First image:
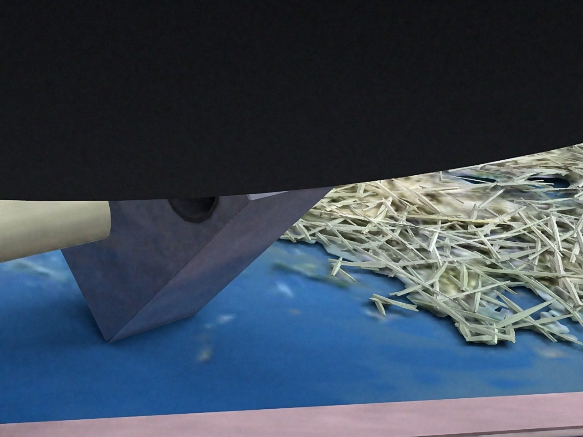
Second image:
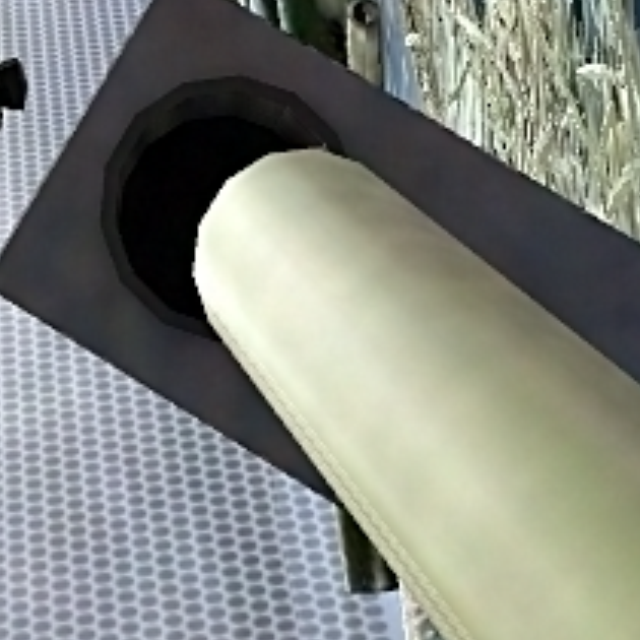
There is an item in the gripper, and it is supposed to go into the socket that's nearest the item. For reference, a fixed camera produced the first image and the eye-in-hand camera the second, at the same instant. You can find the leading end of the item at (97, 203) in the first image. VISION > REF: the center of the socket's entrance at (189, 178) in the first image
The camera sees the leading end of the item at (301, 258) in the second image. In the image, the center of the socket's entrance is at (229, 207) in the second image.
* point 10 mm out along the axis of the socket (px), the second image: (232, 203)
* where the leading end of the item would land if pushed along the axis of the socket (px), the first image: (173, 186)
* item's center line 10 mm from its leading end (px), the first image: (65, 210)

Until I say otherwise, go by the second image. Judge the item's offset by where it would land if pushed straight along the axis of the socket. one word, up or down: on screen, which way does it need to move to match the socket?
up

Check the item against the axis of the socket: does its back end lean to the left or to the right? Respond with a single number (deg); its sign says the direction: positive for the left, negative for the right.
-9.6

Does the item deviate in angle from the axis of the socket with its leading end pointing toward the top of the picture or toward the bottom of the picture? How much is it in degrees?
14.2° up

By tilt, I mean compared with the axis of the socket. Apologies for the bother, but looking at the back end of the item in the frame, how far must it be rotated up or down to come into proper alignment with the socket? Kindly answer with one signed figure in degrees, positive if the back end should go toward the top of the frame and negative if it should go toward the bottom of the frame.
+14.2°
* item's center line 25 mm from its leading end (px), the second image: (366, 325)
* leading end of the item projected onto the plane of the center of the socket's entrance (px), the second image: (286, 264)
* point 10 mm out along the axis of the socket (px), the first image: (164, 184)

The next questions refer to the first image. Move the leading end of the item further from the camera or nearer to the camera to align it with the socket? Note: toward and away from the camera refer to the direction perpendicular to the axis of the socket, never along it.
nearer

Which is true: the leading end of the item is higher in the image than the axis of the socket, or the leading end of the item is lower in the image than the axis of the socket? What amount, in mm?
1.5 mm lower

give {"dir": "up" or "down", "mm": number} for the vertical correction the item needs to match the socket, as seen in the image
{"dir": "up", "mm": 1.5}
